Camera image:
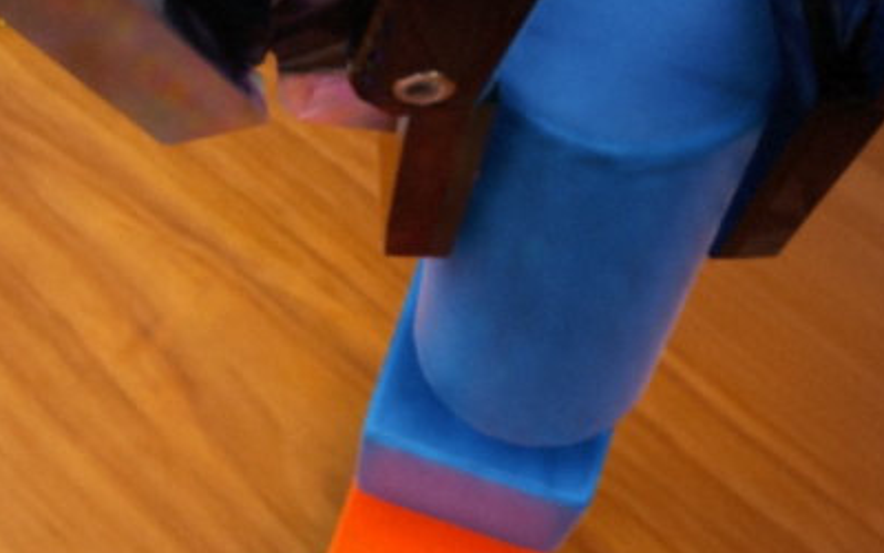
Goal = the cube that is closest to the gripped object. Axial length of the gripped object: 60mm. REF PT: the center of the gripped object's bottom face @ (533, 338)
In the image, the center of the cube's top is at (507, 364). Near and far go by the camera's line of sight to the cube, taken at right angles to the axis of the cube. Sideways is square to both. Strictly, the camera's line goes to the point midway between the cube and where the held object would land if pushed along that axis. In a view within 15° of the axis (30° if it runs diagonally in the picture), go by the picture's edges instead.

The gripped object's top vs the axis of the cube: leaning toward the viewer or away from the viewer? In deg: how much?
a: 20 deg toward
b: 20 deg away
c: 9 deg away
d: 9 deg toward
c
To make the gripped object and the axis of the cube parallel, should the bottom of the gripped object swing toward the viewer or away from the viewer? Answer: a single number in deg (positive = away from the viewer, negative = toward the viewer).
+9
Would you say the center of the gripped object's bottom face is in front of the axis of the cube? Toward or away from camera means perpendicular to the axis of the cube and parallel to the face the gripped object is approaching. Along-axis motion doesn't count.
no
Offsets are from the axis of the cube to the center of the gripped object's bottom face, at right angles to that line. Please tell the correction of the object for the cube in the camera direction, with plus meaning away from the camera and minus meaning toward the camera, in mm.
-3.2 mm
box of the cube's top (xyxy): [358, 227, 652, 512]
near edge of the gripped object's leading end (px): (489, 438)
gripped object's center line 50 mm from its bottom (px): (608, 96)
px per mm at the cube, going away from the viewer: 7.4
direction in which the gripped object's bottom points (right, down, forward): [0.02, 0.52, 0.85]
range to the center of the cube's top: 19.9 cm
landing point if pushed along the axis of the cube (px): (528, 347)
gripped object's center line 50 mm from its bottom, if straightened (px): (608, 166)
